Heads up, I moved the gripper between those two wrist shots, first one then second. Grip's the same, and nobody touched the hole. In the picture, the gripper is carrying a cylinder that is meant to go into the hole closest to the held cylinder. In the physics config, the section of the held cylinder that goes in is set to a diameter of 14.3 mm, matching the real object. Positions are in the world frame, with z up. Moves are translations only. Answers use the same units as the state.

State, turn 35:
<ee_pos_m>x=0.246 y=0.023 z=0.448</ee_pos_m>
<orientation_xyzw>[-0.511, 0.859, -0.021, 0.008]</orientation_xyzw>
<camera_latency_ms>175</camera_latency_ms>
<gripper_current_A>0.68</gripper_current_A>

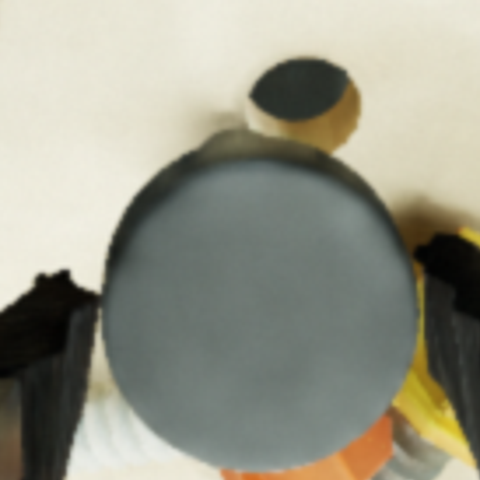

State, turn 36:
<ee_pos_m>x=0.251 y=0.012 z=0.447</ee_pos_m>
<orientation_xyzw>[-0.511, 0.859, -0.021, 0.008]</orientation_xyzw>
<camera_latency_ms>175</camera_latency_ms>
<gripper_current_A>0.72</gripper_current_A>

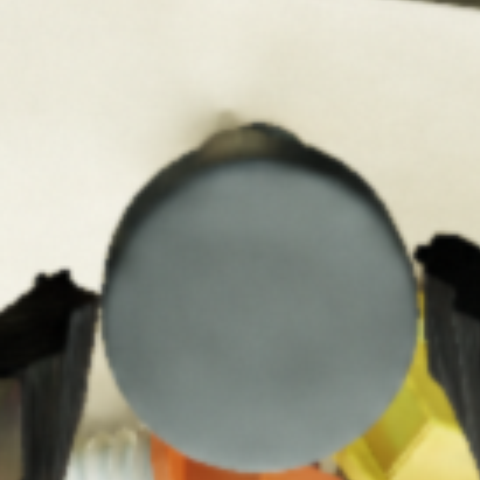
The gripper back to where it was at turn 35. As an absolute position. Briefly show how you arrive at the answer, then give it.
Now at x=0.251 y=0.012 z=0.447
Move by x=-0.005 y=0.011 z=0.001
x: 0.251 - 0.005 = 0.246
y: 0.012 + 0.011 = 0.023
z: 0.447 + 0.001 = 0.448
Answer: x=0.246 y=0.023 z=0.448

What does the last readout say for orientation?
[-0.511, 0.859, -0.021, 0.008]

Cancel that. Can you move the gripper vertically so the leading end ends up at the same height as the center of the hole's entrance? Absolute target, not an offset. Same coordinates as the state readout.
x=0.251 y=0.012 z=0.443
